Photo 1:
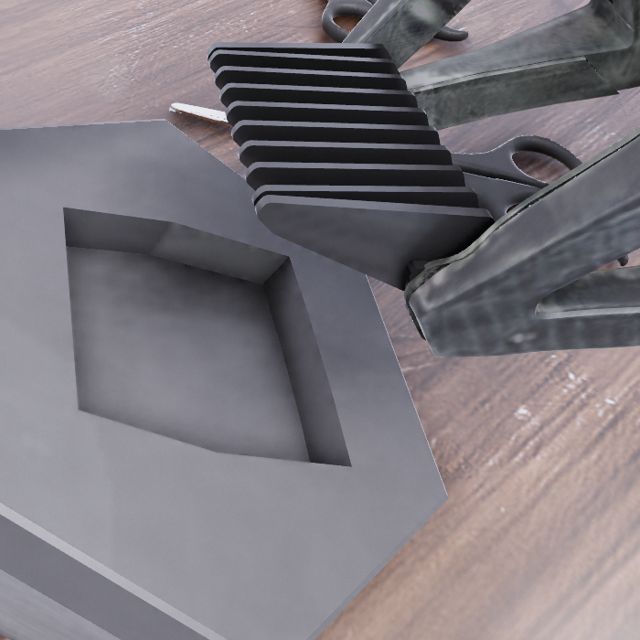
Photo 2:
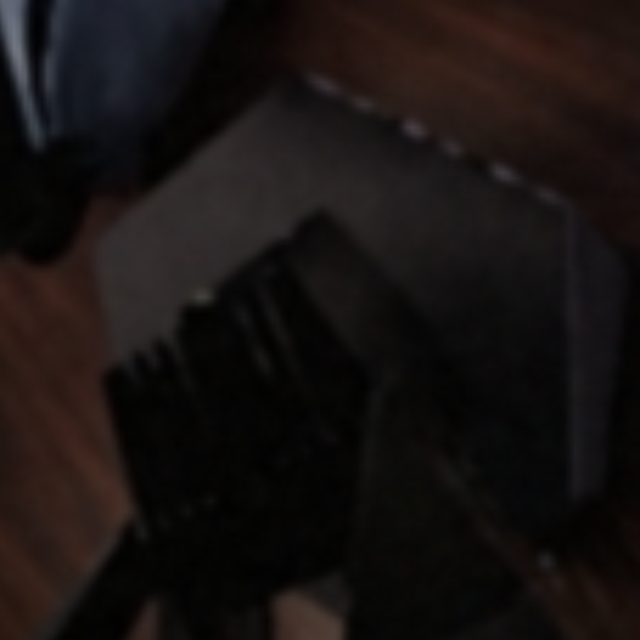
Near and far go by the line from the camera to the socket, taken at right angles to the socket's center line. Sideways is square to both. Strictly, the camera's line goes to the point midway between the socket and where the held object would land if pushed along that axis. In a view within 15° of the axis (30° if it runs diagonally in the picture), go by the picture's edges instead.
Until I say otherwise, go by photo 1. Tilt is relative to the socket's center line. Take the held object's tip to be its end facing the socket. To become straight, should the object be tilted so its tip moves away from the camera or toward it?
It should be tilted so its tip moves away from the camera.

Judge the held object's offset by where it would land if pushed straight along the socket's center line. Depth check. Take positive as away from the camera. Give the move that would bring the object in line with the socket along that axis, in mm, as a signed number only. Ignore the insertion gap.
-4.4

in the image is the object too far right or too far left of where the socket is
too far right

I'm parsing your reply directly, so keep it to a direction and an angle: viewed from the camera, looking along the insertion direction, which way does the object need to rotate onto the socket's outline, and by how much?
counterclockwise 3°

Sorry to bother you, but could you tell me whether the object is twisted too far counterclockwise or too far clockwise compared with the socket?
Clockwise

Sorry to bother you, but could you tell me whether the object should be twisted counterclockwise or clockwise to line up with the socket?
Counterclockwise
